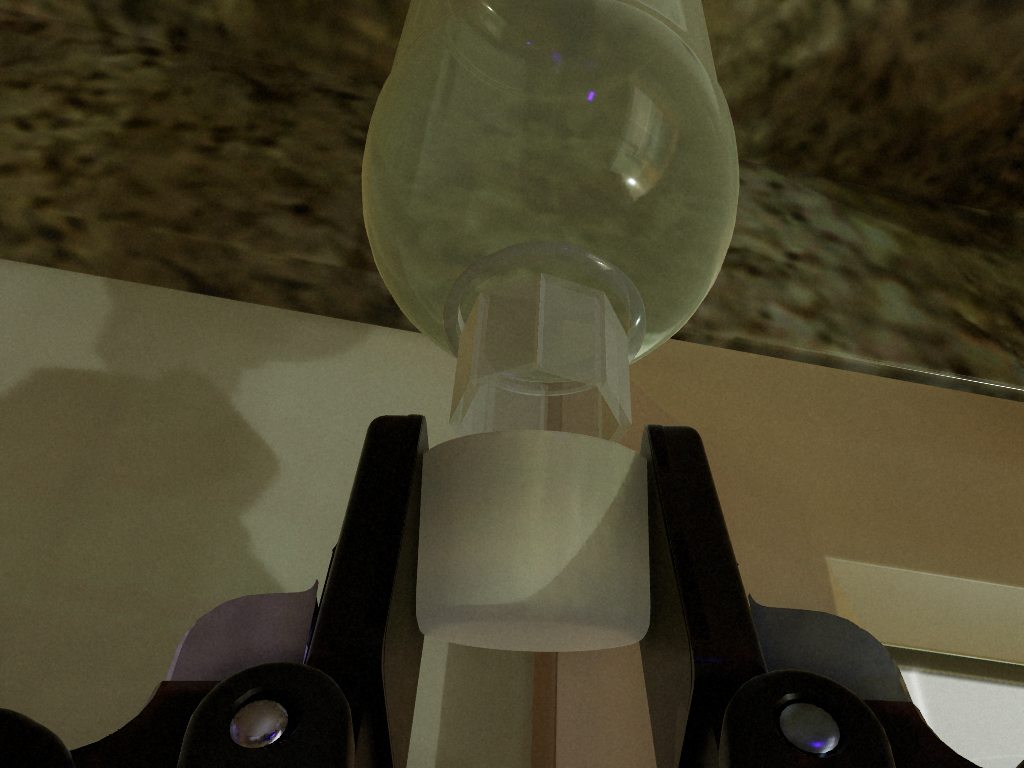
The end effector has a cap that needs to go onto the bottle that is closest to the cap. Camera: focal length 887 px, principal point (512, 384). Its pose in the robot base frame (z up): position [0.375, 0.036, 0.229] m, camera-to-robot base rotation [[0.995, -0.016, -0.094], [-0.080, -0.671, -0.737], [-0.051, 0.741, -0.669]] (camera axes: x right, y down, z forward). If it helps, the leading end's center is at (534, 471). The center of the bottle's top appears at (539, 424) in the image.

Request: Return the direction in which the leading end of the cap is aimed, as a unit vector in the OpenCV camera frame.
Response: [0.04, -0.91, 0.41]
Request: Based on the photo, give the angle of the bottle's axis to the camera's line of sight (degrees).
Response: 50°
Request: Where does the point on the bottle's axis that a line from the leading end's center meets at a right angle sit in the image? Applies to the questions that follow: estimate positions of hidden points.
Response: (537, 472)
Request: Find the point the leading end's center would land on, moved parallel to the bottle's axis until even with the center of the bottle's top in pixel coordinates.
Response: (536, 423)
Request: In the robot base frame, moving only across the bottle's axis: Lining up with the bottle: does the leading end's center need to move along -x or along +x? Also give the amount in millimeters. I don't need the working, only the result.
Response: +x, 0.3 mm
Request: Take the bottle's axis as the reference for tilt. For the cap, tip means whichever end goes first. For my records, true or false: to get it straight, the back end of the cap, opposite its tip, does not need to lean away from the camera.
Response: True
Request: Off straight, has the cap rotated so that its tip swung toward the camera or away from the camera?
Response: Toward the camera
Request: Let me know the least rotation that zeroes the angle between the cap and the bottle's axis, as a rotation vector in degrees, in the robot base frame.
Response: [-18, 1, 0]
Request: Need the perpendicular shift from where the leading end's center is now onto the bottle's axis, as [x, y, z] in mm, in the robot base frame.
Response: [0.3, -0.2, 0.0]
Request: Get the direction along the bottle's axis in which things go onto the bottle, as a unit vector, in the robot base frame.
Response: [0.00, 0.00, -1.00]
